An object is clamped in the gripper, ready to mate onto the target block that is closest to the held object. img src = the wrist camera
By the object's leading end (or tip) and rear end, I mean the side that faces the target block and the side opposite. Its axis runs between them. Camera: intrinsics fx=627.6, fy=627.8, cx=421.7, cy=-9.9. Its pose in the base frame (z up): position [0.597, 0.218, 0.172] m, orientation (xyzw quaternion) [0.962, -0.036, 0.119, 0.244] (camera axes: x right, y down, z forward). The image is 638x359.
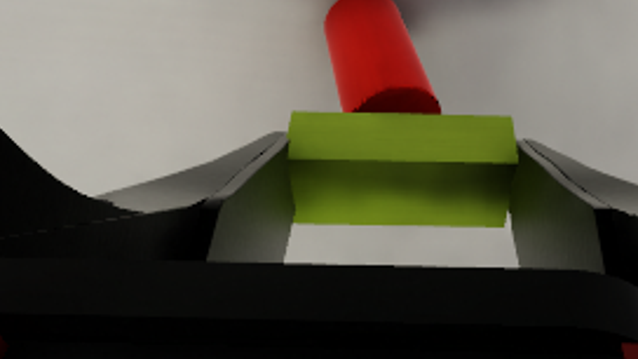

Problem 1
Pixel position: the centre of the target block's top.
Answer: (395, 125)
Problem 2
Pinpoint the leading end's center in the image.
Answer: (401, 147)
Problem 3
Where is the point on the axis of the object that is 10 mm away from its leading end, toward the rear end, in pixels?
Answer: (400, 183)
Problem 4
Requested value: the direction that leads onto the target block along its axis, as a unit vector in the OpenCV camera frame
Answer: [-0.25, -0.46, 0.85]
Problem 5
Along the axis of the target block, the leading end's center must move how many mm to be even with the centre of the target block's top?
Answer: 8.2 mm
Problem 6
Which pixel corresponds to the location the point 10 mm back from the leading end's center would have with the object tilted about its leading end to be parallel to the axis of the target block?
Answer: (410, 177)
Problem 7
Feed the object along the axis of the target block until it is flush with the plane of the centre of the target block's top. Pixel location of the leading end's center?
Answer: (394, 125)
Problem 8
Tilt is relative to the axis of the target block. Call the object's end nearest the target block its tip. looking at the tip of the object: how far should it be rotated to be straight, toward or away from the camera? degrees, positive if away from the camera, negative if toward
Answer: +8°
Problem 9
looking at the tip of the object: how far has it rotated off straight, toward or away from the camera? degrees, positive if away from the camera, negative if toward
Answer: -8°
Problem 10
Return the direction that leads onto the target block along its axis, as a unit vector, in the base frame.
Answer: [0.00, 0.00, -1.00]
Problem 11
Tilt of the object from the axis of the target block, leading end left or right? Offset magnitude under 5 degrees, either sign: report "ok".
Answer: Right
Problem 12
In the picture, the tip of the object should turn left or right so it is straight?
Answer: left
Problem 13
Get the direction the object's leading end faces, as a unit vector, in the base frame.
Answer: [0.24, 0.18, -0.95]
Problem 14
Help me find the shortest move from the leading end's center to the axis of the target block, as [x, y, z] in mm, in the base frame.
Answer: [0.4, -0.1, 0.0]
